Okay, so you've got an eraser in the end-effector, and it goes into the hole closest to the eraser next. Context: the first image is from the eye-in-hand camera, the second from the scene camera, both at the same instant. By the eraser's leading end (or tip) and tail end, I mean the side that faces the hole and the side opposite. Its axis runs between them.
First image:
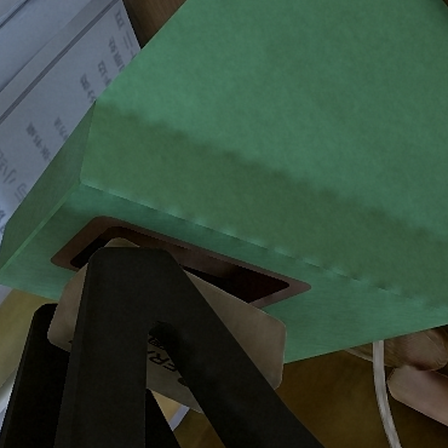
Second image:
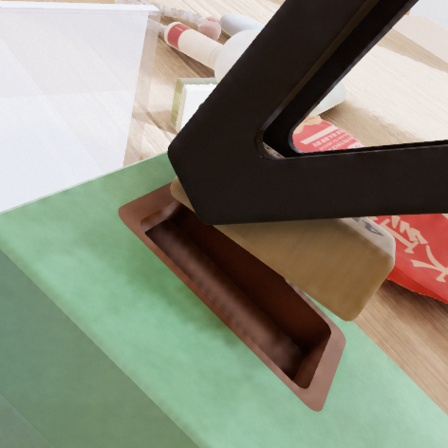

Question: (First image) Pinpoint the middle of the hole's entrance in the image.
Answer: [176, 274]

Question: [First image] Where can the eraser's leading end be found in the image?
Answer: [173, 302]

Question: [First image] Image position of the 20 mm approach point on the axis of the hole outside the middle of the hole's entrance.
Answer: [163, 370]

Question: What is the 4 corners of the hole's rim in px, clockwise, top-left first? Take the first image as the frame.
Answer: [66, 264], [113, 223], [294, 284], [224, 312]

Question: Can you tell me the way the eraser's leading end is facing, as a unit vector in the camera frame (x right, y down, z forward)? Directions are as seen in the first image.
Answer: [0.24, -0.77, 0.59]

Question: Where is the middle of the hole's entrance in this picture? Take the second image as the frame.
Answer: [244, 281]

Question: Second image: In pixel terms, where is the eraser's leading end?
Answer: [269, 247]

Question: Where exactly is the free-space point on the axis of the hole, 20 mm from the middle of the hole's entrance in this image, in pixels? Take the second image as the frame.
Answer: [318, 208]

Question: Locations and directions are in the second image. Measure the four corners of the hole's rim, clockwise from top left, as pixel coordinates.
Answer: [135, 223], [194, 190], [333, 329], [306, 394]

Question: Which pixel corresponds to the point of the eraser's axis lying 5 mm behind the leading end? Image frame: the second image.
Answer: [285, 225]

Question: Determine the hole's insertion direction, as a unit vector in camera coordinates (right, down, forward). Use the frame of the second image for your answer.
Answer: [-0.69, 0.69, 0.23]

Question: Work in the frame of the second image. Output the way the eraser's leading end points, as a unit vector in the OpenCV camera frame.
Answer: [-0.58, 0.81, 0.08]

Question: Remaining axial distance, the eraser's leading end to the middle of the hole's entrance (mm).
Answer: 7 mm

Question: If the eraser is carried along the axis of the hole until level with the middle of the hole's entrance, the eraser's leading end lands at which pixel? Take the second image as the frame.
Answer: [244, 272]

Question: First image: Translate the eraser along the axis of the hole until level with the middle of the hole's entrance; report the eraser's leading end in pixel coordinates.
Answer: [177, 268]

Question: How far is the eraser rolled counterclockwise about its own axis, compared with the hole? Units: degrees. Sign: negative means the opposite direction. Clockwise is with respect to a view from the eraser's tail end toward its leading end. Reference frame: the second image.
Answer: -1.4

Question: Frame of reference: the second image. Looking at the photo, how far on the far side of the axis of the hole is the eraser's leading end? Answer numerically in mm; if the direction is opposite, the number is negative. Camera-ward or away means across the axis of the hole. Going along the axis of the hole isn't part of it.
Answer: 3

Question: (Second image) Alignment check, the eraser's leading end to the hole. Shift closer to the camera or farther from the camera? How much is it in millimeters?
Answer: Closer, 3 mm

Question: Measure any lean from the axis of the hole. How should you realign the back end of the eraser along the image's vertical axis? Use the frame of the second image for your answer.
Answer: Tilt it down

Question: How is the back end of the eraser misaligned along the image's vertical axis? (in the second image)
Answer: Tilted up

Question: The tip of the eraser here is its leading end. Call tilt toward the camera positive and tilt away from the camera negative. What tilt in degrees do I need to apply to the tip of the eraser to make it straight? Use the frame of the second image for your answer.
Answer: -8.3°

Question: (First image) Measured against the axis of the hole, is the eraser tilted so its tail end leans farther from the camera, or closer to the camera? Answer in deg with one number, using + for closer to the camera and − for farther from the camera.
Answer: 11.9

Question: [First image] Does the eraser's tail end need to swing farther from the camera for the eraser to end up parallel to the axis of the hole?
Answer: Yes
